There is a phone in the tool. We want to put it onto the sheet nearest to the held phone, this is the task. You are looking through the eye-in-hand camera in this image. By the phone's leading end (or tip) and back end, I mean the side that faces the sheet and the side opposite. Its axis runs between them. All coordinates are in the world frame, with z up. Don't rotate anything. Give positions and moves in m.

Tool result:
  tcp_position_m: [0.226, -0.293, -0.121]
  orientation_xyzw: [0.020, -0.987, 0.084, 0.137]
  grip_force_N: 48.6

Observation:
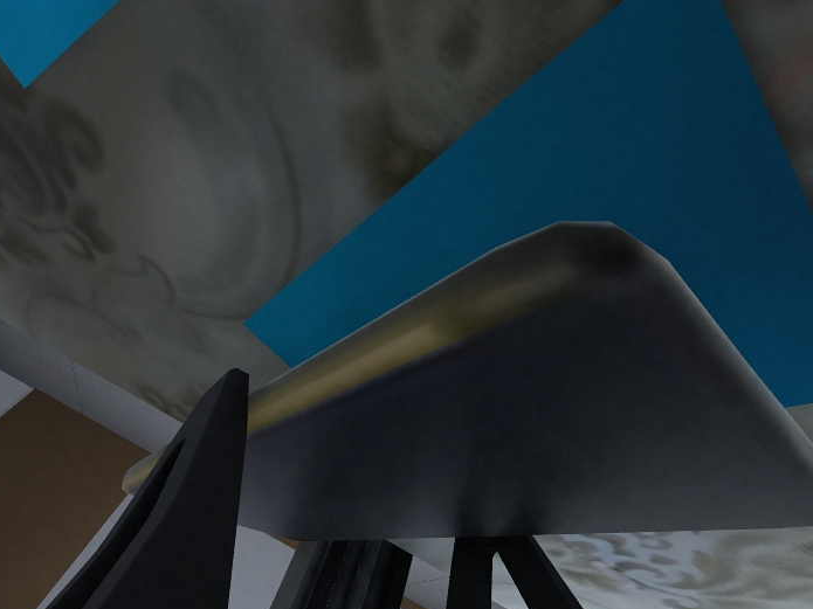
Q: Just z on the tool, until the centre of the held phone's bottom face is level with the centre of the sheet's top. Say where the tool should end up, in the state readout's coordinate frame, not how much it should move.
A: [0.226, -0.293, -0.166]
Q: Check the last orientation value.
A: [0.020, -0.987, 0.084, 0.137]
